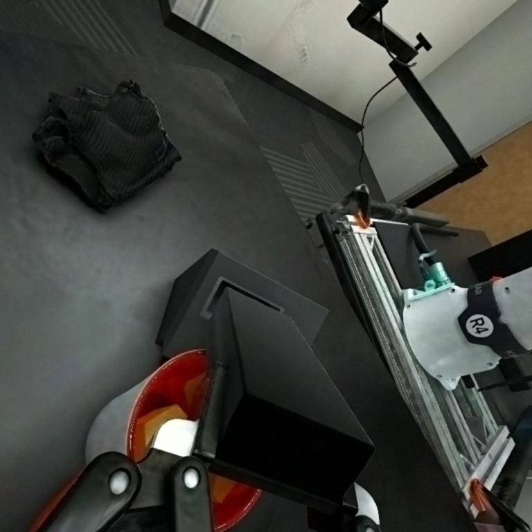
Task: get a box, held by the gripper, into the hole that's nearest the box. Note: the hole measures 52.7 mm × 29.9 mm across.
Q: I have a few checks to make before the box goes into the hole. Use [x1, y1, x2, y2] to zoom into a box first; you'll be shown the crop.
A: [80, 180, 410, 510]
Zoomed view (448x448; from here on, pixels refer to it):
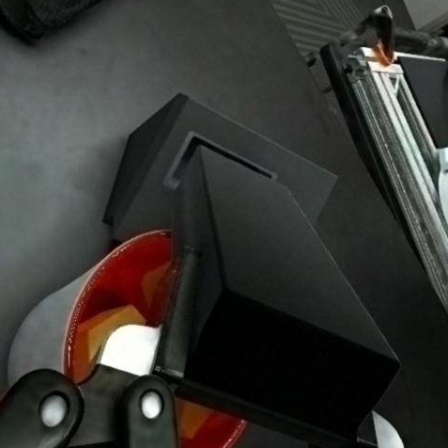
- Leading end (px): (230, 189)
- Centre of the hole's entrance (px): (221, 179)
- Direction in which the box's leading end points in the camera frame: [-0.15, -0.20, 0.97]
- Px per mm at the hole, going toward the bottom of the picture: 1.7
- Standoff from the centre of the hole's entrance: 24.7 mm

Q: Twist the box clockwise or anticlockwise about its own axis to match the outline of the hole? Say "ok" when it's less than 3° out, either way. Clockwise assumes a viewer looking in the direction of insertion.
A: ok

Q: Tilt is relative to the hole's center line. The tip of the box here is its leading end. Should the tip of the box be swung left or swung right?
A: It should be swung left.

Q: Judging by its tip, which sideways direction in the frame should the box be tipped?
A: Left

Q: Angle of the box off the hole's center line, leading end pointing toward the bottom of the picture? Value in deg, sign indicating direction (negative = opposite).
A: -6

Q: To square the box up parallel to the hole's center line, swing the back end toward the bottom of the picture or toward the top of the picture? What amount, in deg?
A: Up, 6°

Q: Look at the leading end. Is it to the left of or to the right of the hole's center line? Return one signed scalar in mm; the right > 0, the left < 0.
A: -0.6
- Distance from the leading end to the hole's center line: 1.0 mm
